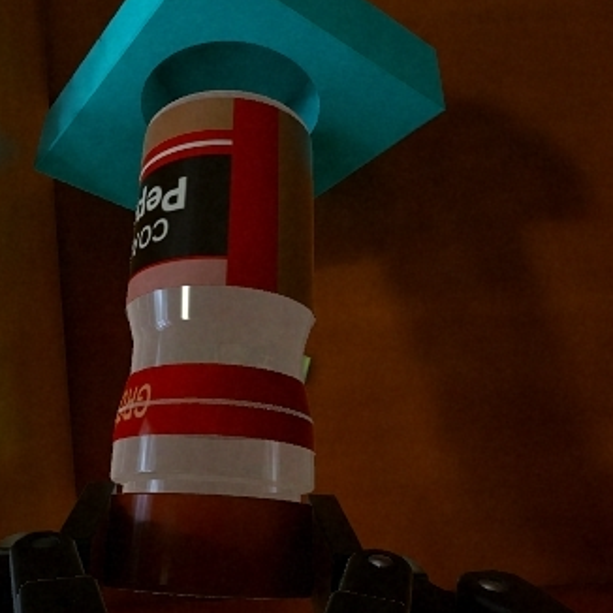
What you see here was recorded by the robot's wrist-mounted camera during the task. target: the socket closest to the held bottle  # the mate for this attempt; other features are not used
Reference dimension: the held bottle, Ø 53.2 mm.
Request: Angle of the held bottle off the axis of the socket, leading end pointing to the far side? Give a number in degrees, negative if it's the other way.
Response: -7
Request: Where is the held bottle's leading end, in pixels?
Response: x=228, y=137
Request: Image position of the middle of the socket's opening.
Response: x=229, y=111
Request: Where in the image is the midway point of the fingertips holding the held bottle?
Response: x=210, y=523
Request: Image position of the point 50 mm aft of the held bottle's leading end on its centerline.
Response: x=221, y=281
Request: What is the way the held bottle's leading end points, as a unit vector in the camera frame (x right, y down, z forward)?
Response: [0.05, -0.91, 0.41]
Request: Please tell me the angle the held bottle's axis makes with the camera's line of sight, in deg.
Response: 56 deg
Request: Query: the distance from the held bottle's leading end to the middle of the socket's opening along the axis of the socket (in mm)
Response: 8 mm
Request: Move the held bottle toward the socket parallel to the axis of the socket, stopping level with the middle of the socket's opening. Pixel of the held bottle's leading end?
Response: x=229, y=118
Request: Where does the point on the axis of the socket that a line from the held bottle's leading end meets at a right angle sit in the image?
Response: x=228, y=130
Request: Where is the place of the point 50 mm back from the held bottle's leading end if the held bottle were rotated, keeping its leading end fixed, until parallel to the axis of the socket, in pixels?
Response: x=220, y=273
